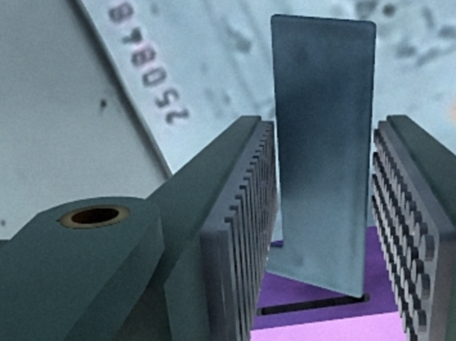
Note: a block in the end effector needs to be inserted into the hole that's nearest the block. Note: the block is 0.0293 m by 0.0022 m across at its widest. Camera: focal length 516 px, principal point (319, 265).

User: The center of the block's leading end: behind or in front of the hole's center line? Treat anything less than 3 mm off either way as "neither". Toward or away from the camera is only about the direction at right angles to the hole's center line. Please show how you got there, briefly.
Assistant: Leading end at (312, 284), hole at (312, 304)
Gap along the axis ≈ 10.7 mm
Pushed straight in, it lands at (319, 308)
Its miss has a component of 6.1 px toward the viewer
Scale that way ≈ 2.68 px/mm
Offset = 6.1 / 2.68 = 2.3 mm
Answer: neither

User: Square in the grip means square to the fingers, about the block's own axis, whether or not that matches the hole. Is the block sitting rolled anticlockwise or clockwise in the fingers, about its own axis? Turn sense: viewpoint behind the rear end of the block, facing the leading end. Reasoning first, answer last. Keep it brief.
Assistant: Across its leading end, its midline runs from (266, 270) to (361, 298)
Square in the fingers, that would run from (259, 282) to (364, 285)
So it's rolled about 25° clockwise
Answer: clockwise

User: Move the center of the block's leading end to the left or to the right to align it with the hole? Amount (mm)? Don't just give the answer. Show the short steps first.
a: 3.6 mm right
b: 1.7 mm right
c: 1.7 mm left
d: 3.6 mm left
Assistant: Leading end at (312, 284), hole at (312, 304)
Gap along the axis ≈ 10.7 mm
Pushed straight in, it lands at (319, 308)
Its miss has a component of 6.1 px to the right
Scale that way ≈ 3.52 px/mm
Offset = 6.1 / 3.52 = 1.7 mm
Answer: c

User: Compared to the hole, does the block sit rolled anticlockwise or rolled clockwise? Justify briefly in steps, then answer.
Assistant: Across its leading end, its midline runs from (266, 270) to (361, 298)
Matched to the hole, that would run from (259, 282) to (364, 285)
So it's rolled about 25° clockwise
Answer: clockwise

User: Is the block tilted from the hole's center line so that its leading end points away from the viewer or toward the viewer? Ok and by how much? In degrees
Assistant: 10° toward

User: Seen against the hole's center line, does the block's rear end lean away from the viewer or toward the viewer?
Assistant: away

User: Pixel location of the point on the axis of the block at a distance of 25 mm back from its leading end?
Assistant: (314, 199)

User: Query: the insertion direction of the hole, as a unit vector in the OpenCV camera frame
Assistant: [0.19, 0.68, 0.71]

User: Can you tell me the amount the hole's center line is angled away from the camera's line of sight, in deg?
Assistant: 41

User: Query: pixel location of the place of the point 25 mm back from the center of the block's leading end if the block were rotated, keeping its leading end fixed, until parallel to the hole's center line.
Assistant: (290, 214)
